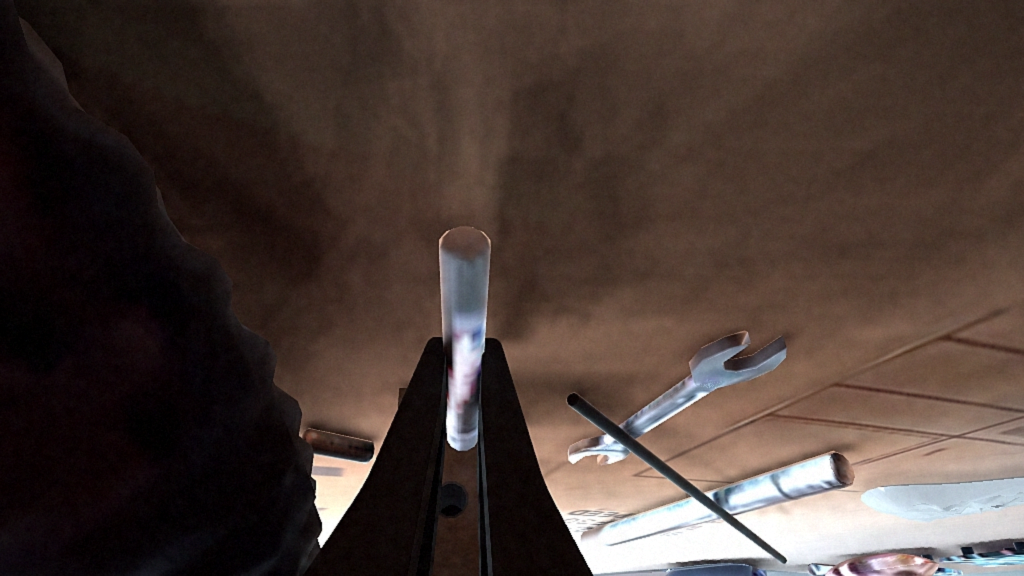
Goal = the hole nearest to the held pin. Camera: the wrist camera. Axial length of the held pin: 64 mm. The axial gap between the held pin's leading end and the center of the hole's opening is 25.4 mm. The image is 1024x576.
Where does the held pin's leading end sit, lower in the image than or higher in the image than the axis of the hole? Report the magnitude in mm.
8.8 mm higher

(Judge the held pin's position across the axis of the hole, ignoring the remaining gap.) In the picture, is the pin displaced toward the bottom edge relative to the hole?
No

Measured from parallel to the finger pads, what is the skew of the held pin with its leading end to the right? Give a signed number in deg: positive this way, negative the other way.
0

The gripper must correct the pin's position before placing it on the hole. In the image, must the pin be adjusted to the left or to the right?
To the left

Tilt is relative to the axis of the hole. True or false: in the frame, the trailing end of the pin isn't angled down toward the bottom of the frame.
True

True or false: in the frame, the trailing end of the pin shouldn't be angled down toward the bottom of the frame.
False
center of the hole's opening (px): (450, 499)
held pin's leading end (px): (462, 437)
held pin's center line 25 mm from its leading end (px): (463, 382)
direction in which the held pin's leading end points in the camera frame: [-0.08, 0.65, 0.75]
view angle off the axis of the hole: 11°
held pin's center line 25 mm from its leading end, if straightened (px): (464, 397)
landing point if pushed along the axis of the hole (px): (461, 465)
